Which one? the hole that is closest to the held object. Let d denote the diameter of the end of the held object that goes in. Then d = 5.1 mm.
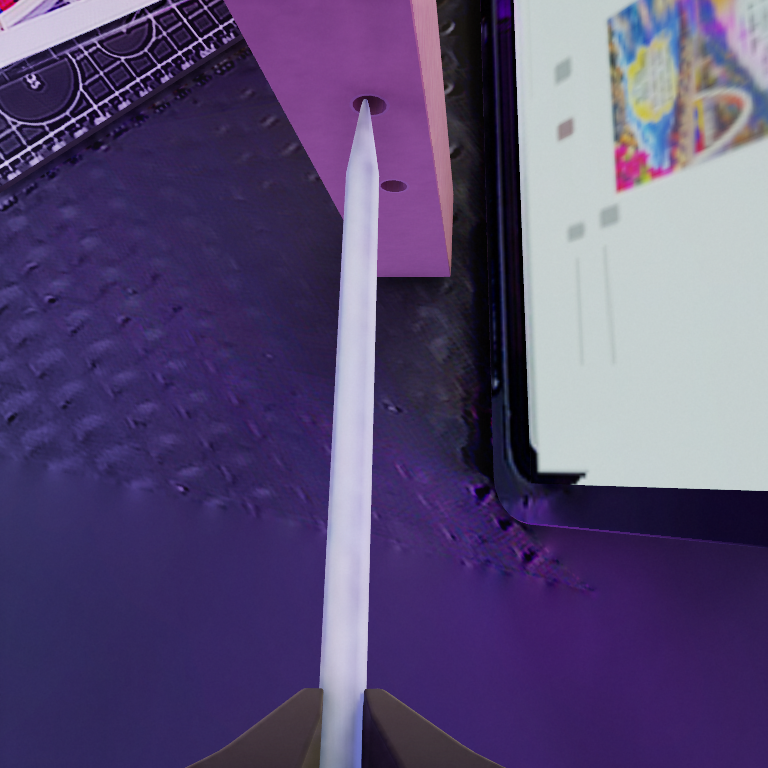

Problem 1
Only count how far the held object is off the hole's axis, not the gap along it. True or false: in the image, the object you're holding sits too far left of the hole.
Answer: True
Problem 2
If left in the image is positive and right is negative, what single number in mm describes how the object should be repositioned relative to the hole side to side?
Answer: -0.9 mm
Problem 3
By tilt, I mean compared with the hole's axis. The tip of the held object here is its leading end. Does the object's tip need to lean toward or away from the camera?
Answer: It needs to lean toward the camera.
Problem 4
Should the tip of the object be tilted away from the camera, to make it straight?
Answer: No
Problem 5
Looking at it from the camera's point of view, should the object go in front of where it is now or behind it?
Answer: behind
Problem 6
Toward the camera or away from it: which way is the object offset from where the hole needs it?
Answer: Toward
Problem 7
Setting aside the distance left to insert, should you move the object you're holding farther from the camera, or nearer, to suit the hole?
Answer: Farther
